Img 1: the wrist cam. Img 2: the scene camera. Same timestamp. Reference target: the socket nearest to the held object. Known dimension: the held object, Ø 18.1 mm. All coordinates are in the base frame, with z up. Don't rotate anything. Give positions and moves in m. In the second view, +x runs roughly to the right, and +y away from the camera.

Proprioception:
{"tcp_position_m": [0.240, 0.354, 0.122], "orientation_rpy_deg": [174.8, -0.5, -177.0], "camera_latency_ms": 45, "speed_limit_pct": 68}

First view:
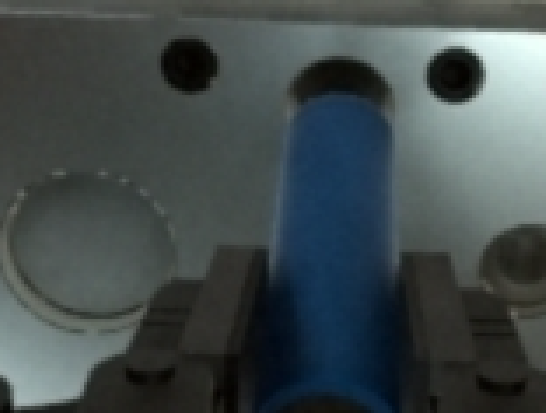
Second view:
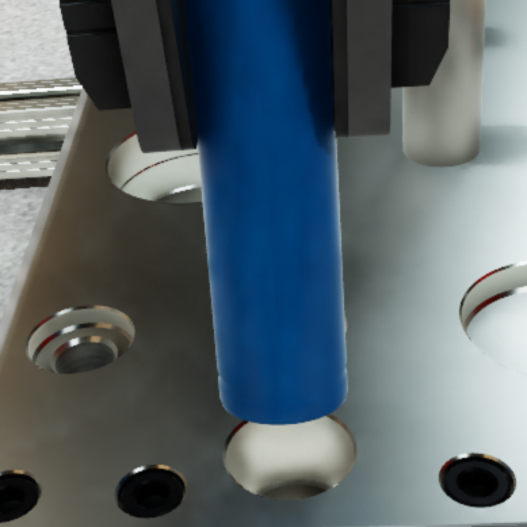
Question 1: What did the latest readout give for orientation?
[174.8, -0.5, -177.0]
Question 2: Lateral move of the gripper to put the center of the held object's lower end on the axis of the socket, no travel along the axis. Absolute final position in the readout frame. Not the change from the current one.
[0.240, 0.352, 0.122]
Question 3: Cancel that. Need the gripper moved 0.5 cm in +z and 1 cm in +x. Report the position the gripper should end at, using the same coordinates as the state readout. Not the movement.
[0.250, 0.354, 0.127]
